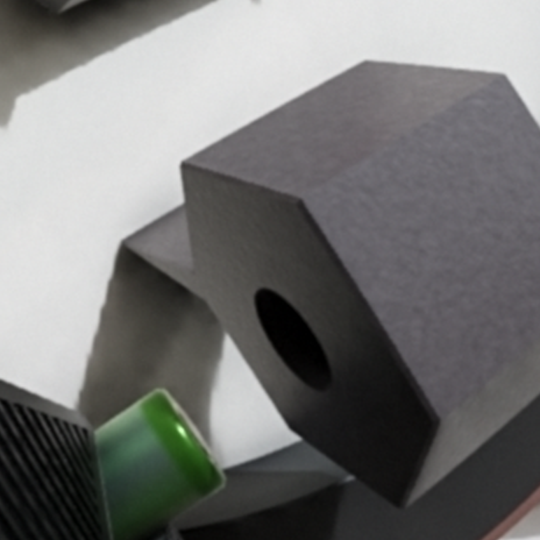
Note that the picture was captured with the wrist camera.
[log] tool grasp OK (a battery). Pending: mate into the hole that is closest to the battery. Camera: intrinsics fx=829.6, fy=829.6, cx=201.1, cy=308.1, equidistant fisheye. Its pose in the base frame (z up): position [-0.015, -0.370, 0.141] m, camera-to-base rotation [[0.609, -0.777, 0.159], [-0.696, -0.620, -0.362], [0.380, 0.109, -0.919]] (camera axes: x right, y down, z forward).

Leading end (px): x=196, y=433
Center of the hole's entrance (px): x=292, y=340
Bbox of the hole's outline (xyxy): [254, 288, 332, 392]
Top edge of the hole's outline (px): x=257, y=290
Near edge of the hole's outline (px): x=310, y=327
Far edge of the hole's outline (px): x=276, y=352
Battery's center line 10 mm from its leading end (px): x=127, y=480
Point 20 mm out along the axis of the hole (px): x=154, y=434
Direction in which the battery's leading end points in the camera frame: [0.82, -0.57, 0.03]
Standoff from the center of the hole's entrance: 15 mm
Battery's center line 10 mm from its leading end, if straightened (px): x=126, y=480
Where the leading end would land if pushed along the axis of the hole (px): x=297, y=363
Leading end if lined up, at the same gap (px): x=188, y=411
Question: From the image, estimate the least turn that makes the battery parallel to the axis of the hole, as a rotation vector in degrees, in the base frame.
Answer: [4, 12, -6]
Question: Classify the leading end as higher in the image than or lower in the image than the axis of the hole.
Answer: Lower
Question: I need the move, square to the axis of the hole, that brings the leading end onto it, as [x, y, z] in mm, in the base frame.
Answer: [1.2, 3.4, 1.7]
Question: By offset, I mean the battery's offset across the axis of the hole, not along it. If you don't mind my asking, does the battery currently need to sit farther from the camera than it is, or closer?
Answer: closer
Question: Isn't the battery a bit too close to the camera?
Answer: No
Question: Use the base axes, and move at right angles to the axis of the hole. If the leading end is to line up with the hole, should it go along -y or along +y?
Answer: +y
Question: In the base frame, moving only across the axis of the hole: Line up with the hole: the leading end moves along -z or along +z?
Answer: +z
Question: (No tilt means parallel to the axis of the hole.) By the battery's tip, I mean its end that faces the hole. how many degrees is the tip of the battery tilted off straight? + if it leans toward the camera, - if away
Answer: +14°
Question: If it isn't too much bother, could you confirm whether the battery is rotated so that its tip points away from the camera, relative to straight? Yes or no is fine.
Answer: No
